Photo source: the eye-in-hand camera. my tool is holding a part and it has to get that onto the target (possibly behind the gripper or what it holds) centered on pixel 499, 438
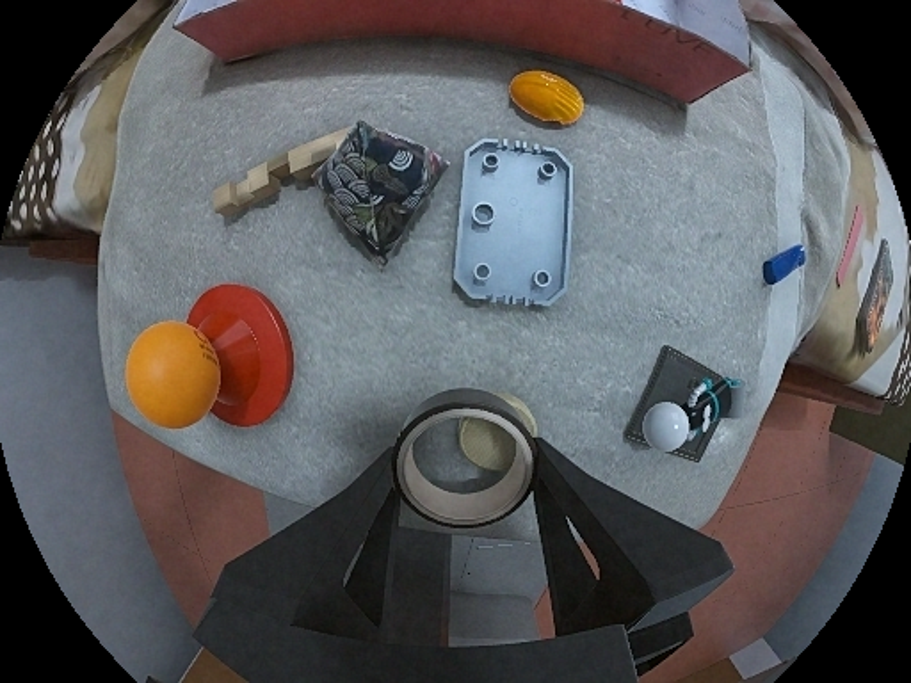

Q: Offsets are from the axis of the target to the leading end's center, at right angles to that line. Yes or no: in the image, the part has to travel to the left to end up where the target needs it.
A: No
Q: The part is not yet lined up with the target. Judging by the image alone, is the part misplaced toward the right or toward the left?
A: Toward the left
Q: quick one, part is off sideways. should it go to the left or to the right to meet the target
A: to the right
